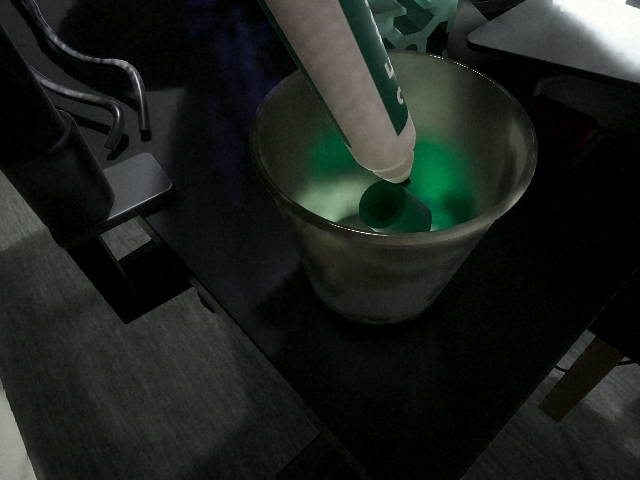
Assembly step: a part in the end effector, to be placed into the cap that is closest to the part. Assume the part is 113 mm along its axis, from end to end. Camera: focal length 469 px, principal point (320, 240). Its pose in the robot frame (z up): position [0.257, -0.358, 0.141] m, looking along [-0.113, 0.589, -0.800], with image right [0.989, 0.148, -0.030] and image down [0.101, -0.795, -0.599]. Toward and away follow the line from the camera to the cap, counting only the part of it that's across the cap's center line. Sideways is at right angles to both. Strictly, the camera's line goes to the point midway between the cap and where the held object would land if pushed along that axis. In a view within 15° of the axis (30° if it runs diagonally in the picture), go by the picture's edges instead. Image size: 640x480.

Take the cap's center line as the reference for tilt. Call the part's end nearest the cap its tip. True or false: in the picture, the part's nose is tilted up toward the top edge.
False
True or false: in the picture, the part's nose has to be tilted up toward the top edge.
True
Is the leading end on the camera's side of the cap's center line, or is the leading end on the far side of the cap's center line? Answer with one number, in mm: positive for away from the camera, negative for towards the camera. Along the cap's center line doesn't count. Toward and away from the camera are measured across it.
-5
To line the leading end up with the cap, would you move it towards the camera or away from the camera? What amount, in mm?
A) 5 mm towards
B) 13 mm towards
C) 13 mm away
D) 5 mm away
D
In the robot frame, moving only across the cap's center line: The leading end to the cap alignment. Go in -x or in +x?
-x
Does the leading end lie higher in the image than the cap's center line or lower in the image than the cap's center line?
higher
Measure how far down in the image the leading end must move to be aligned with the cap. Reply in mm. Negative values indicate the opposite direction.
9
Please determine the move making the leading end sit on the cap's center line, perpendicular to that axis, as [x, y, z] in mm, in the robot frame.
[-8.2, -1.6, -5.4]
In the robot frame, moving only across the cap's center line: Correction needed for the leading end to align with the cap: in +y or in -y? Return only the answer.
-y
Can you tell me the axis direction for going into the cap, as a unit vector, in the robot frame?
[0.47, 0.31, -0.82]
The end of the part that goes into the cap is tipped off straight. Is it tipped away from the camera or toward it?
away
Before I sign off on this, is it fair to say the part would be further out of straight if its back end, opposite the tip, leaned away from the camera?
No
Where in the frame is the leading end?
(402, 182)
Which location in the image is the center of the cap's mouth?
(381, 203)
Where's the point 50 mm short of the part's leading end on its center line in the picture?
(343, 62)
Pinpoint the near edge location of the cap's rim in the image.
(393, 215)
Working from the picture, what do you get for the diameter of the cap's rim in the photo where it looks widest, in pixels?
40 px
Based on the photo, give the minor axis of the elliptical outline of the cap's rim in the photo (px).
33 px
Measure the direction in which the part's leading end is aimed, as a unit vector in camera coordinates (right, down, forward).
[0.39, 0.39, 0.84]
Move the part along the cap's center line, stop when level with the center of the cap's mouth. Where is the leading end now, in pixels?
(410, 190)
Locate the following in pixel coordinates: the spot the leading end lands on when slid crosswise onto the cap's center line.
(372, 196)
